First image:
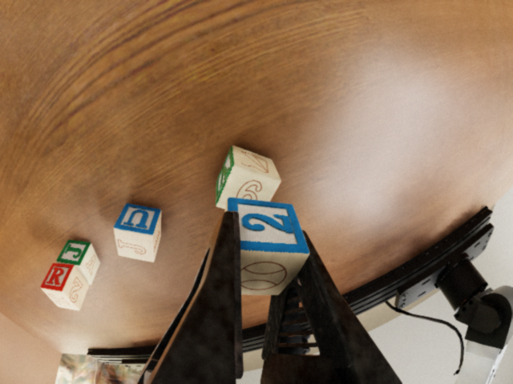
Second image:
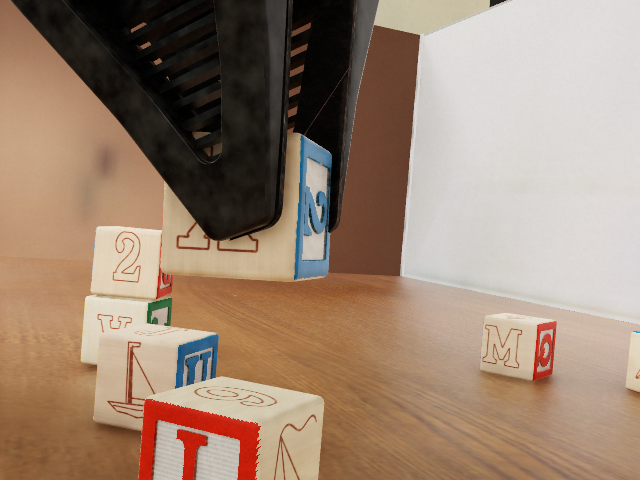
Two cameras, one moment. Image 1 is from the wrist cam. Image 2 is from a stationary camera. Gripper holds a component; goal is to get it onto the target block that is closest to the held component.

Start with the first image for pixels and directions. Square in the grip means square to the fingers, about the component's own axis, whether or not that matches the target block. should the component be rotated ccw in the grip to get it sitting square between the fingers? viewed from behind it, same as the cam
no

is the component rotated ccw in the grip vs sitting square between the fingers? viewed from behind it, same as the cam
yes

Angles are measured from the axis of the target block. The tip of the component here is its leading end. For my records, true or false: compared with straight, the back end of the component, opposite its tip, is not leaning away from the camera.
False

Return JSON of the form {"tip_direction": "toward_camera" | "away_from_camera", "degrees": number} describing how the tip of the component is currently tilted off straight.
{"tip_direction": "toward_camera", "degrees": 2}

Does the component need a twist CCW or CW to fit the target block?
It needs a 13° twist CW.

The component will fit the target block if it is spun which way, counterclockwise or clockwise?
clockwise

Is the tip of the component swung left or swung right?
It's swung right.

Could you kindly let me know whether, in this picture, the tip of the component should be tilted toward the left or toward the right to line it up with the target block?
The tip should be tilted toward the left.

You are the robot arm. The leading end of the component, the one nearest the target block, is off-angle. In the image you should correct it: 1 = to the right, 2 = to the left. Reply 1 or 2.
2
